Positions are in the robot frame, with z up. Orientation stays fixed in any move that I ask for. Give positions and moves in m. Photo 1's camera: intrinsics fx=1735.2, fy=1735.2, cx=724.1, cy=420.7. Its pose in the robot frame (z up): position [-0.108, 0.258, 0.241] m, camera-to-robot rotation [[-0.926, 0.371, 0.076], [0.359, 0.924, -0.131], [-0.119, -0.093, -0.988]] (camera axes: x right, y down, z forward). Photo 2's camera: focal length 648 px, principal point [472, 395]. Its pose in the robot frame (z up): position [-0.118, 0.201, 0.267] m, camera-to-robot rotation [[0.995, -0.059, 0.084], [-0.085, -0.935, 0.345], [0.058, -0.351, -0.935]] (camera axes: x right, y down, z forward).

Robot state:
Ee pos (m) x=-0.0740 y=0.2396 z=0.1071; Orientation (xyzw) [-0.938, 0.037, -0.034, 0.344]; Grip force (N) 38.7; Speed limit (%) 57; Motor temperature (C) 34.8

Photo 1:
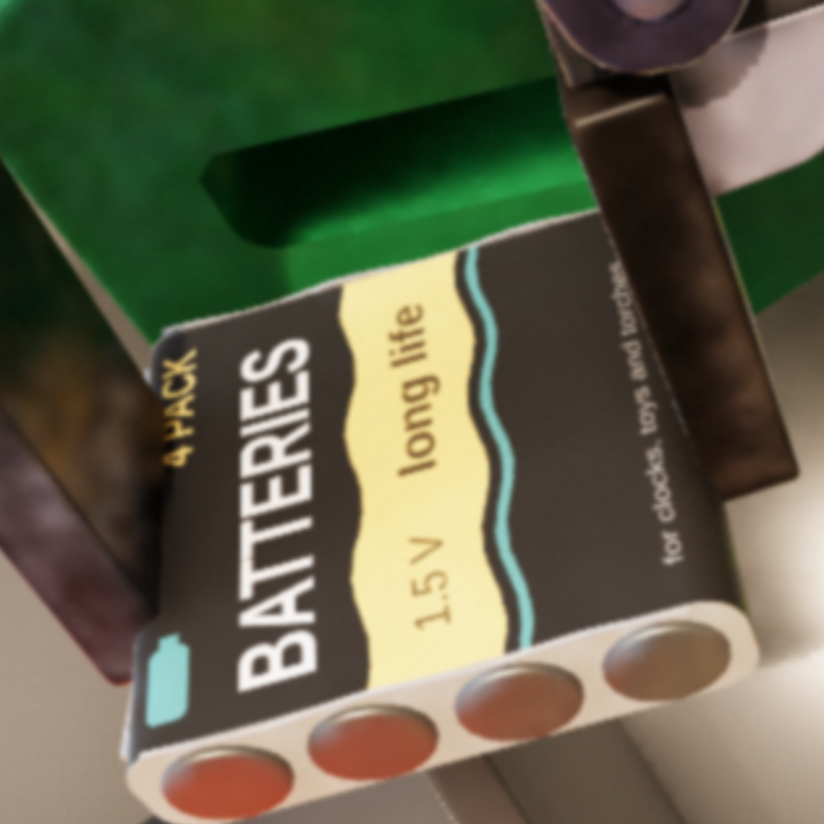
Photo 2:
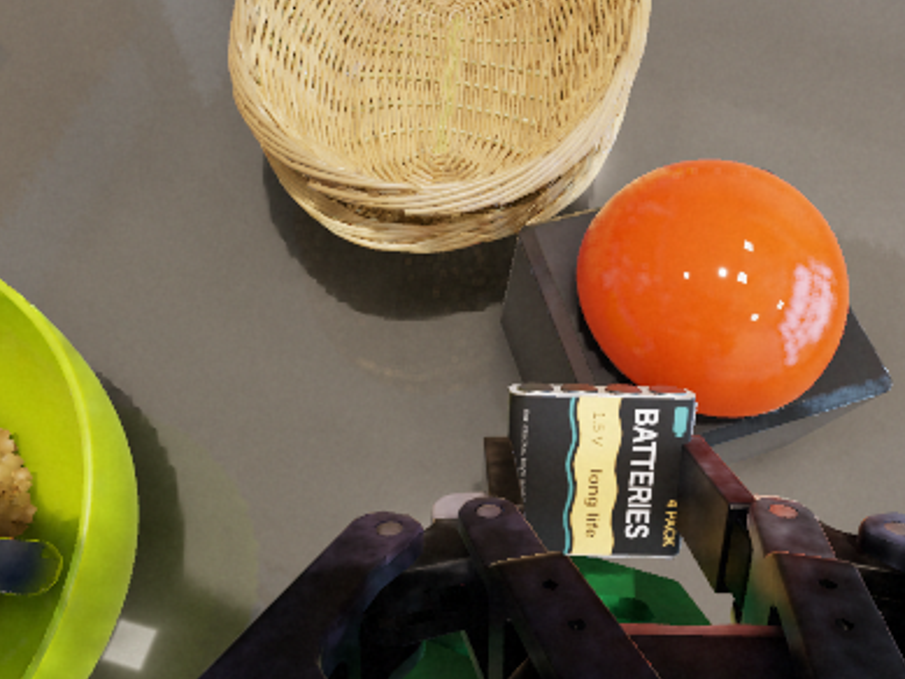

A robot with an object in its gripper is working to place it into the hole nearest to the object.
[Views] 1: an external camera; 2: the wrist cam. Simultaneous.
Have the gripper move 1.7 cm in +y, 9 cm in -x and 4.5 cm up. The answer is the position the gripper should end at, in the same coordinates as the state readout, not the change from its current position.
x=-0.1640 y=0.2566 z=0.1521
